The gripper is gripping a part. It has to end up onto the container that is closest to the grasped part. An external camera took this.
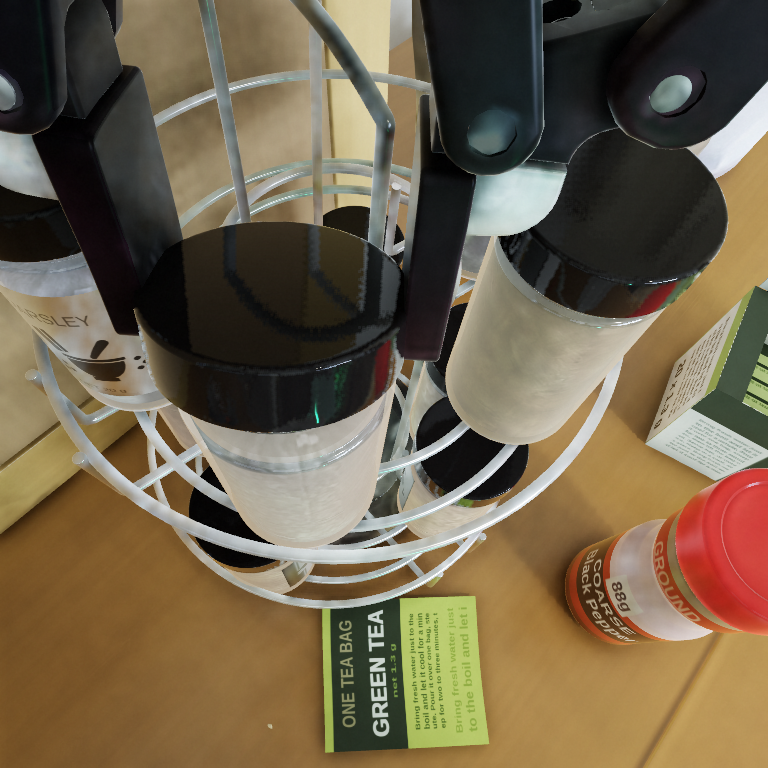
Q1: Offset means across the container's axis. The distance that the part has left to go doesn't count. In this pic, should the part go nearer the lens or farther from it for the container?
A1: Farther

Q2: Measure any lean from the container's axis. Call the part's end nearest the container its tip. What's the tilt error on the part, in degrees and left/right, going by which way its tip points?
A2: 5° left

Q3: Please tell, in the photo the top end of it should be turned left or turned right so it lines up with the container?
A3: left

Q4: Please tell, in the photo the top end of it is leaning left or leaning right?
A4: right

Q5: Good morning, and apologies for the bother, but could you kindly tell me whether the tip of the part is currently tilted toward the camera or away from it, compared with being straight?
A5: Toward

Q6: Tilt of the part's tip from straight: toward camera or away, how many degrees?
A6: Toward, 22°

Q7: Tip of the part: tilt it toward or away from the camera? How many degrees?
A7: Away, 22°
